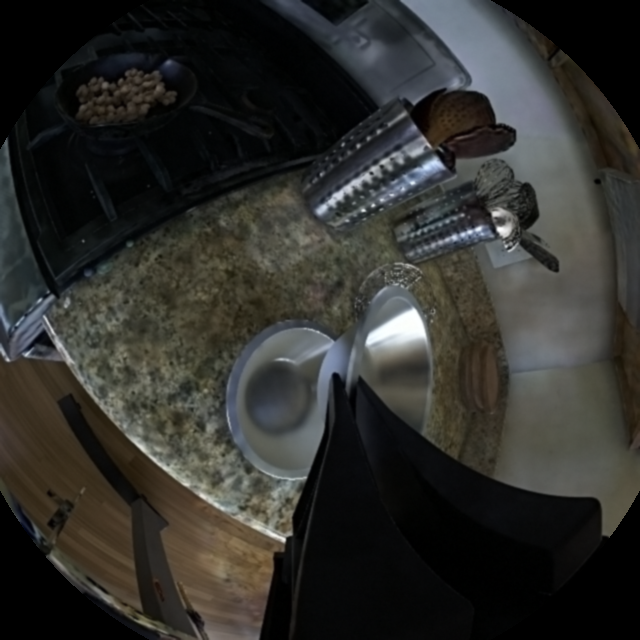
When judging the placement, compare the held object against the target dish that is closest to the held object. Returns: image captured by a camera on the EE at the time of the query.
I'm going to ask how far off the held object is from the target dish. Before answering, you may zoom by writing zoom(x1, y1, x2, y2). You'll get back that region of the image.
zoom(140, 210, 460, 530)
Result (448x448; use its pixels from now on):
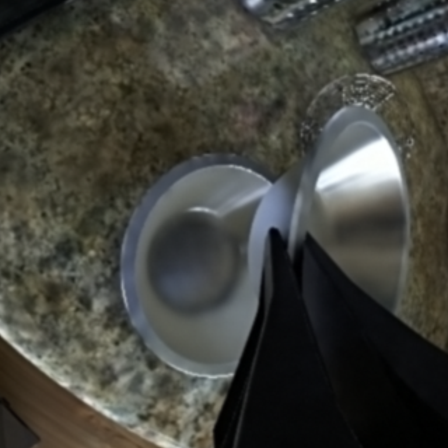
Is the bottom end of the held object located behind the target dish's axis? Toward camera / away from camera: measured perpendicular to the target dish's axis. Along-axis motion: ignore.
yes
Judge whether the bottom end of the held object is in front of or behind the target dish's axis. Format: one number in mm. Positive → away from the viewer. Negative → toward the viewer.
11.7
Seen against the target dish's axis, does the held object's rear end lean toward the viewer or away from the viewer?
away
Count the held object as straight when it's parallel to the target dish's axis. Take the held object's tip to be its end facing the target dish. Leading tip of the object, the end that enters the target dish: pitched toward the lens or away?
Toward the lens
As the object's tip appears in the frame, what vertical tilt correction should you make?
Tip tilted down
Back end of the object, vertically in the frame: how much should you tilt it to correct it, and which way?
4°, up
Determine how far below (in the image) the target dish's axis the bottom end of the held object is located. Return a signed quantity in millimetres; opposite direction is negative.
-15.2
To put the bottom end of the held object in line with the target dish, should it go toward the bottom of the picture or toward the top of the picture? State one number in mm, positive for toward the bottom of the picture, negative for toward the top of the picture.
15.2
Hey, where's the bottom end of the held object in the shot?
(290,245)
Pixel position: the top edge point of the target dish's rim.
(242,167)
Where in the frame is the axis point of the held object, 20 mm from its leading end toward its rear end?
(322,248)
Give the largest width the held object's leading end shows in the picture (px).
133
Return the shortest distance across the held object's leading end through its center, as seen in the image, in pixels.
76
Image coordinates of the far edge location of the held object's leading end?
(322,248)
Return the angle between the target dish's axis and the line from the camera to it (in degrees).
36
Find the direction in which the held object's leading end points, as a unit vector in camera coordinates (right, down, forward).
[-0.76, 0.07, 0.65]
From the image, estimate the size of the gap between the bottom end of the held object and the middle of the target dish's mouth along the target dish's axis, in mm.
35.0
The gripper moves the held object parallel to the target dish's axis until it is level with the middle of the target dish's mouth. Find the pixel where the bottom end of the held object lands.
(251,244)
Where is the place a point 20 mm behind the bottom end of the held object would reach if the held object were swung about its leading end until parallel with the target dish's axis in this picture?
(318,245)
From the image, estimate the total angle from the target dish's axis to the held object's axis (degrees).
11
